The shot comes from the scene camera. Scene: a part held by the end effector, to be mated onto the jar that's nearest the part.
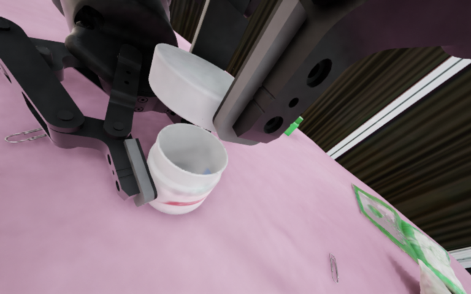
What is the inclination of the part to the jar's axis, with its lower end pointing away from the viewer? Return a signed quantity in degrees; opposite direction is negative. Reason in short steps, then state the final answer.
If it were straight, the part would be seen about 68° from end-on
It's seen about 69° from end-on
Its top leans 69 - 68 = 1° away from the viewer, so its lower end points toward the viewer
Answer: -1
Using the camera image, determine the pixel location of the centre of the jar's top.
(197, 145)
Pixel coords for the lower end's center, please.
(208, 102)
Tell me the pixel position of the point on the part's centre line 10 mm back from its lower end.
(216, 84)
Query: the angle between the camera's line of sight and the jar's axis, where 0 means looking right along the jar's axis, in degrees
50°
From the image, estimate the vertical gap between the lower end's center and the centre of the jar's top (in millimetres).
29.4 mm
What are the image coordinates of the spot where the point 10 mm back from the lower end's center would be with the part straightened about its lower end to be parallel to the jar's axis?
(216, 84)
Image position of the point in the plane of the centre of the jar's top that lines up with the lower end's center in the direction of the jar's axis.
(190, 141)
